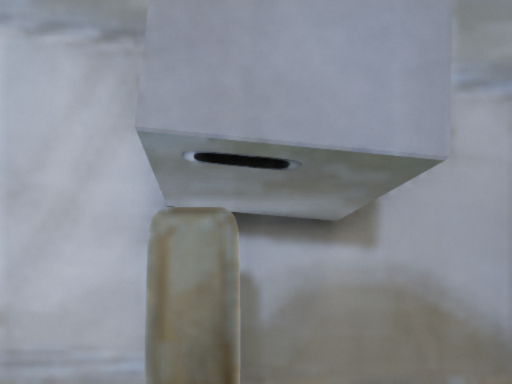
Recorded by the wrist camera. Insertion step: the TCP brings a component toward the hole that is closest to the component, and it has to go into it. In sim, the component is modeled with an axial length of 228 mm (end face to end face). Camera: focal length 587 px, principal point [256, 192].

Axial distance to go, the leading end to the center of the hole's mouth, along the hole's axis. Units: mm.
10 mm
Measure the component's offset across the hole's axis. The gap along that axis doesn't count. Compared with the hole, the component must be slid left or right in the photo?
Right
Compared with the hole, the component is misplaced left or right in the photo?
Left
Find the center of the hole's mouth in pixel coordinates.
[241, 160]
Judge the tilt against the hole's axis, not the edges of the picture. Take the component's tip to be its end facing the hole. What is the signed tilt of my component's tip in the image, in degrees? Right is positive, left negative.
-5°
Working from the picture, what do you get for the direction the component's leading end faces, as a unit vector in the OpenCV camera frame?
[0.00, -0.98, 0.17]
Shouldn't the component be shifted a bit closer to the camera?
No
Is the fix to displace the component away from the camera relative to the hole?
Yes
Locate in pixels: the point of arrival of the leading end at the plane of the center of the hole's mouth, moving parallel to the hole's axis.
[200, 147]
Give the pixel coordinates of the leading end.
[194, 207]
